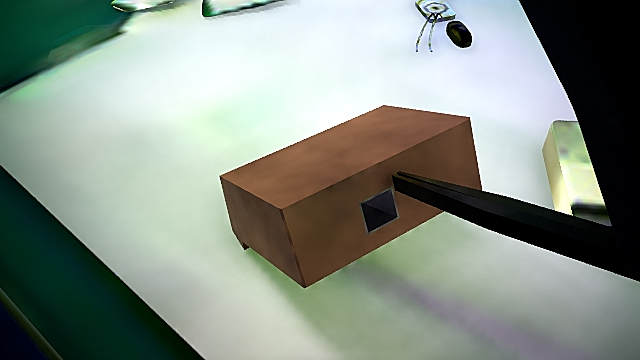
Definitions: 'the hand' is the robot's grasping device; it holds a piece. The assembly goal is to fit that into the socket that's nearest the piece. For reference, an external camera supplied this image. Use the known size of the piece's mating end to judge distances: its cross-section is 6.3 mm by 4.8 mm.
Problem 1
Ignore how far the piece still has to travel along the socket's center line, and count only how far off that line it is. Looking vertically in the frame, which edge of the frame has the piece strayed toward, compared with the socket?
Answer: The top edge

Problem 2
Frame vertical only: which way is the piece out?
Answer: Toward the top

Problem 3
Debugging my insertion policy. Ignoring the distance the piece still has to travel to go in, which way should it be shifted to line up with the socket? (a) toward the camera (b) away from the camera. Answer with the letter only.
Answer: a

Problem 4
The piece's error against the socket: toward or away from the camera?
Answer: Away

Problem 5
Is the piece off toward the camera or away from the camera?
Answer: away from the camera
